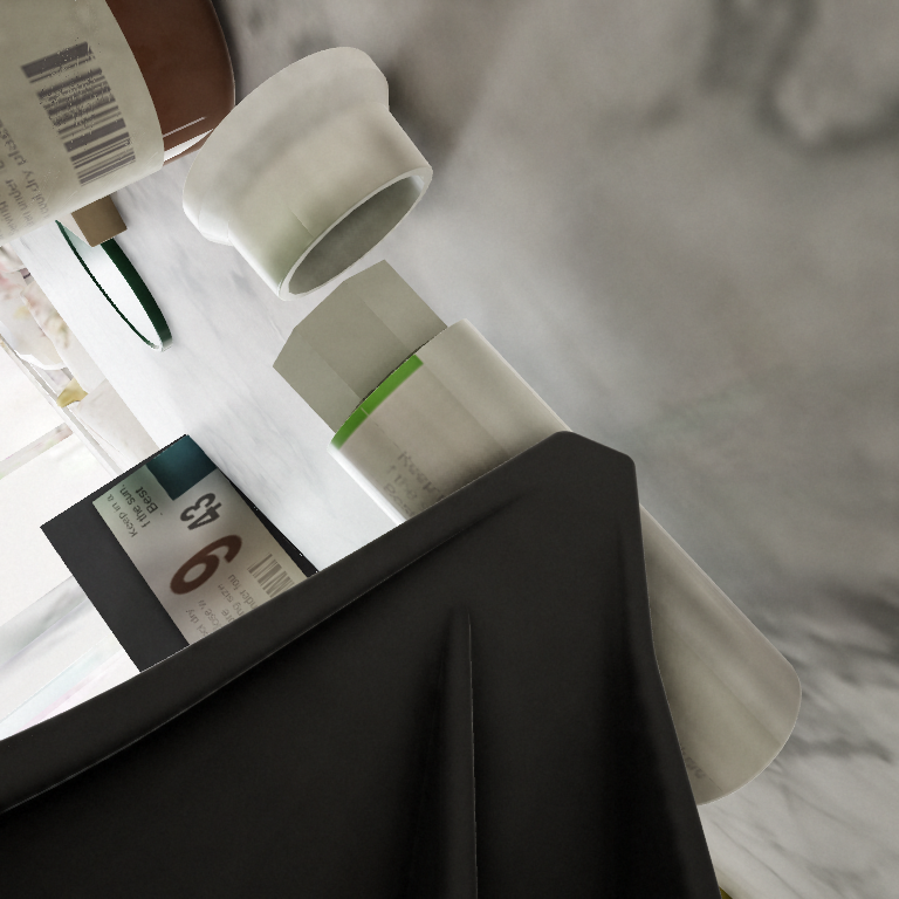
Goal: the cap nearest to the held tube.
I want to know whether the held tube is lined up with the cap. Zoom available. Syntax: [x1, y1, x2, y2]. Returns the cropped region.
[100, 130, 530, 560]
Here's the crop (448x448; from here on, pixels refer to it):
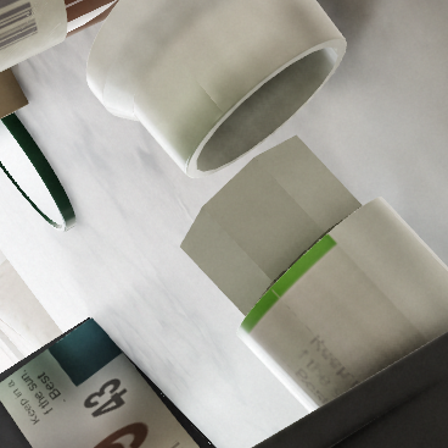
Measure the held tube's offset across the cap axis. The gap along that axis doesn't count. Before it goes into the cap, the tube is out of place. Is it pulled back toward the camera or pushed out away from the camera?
Pushed out
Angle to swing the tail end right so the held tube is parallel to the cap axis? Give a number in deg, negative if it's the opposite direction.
-4
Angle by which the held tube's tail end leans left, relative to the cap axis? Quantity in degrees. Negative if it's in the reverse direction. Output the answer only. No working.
-4
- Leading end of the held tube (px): [243, 196]
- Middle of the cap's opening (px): [267, 111]
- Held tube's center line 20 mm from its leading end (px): [338, 297]
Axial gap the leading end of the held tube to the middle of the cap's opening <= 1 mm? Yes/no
No
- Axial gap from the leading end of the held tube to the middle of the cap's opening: 6.4 mm
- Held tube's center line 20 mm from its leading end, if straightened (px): [331, 303]
